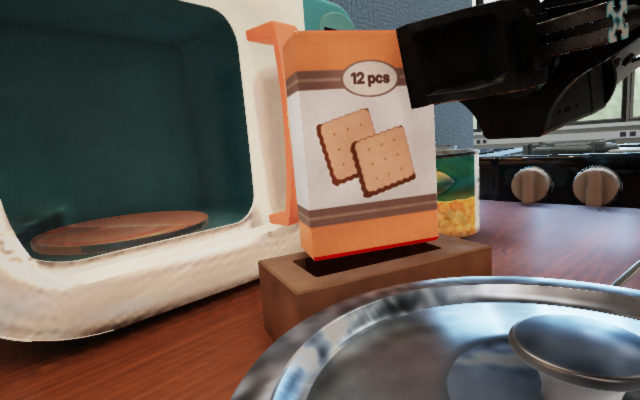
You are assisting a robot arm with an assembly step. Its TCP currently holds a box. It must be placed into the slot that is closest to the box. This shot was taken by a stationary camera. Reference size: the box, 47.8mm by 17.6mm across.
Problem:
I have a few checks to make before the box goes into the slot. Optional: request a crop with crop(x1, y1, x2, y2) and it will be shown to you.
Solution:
crop(220, 0, 550, 330)
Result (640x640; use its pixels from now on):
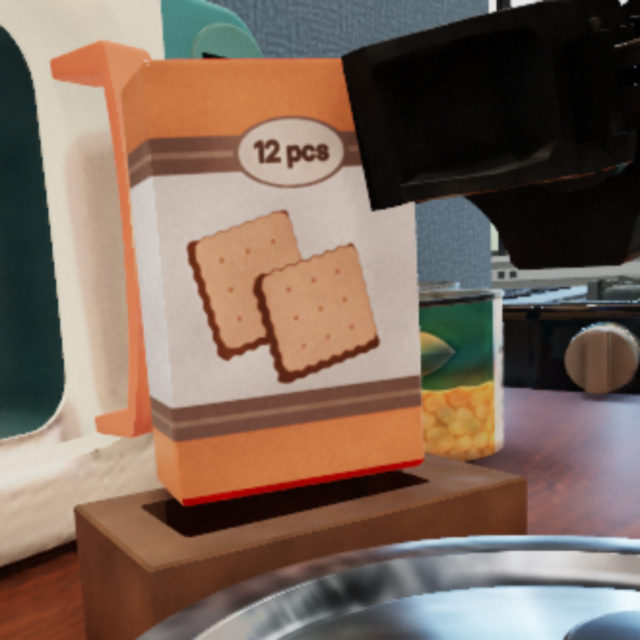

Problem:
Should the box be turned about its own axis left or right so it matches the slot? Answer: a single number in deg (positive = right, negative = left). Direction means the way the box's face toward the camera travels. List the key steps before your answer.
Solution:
Across its bottom, its midline runs from x=168, y=496 to x=401, y=457
Matched to the slot, that would run from x=175, y=501 to x=390, y=453
So it's rolled about 9° left
So: +9

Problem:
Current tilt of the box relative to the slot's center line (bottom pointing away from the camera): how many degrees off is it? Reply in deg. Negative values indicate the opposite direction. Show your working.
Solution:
If it were straight, the box would be seen about 75° from end-on
It's seen about 74° from end-on
Its top leans 75 - 74 = 1° towards the camera, so its bottom points away from the camera
So: +1

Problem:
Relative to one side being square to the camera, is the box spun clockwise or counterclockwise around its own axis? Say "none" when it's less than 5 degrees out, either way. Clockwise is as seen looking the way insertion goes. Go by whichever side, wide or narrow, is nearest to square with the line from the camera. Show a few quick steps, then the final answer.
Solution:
Across its bottom, its midline runs from x=168, y=496 to x=401, y=457
Square to the camera, that would run from x=165, y=482 to x=419, y=469
So it's rolled about 23° counterclockwise
So: counterclockwise

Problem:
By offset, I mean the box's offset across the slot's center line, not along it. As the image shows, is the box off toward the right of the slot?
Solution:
Yes

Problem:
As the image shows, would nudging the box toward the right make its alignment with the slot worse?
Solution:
Yes

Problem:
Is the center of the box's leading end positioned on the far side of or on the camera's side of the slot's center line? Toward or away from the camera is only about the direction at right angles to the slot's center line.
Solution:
far side
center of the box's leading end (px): x=290, y=475
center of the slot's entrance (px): x=287, y=493
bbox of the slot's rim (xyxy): [137, 459, 433, 538]
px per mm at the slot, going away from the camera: 1.6
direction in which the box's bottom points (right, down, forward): [0.08, 0.98, 0.16]
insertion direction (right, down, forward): [0.07, 0.99, 0.15]
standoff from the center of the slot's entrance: 2.8 mm
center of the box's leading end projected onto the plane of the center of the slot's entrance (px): x=290, y=490
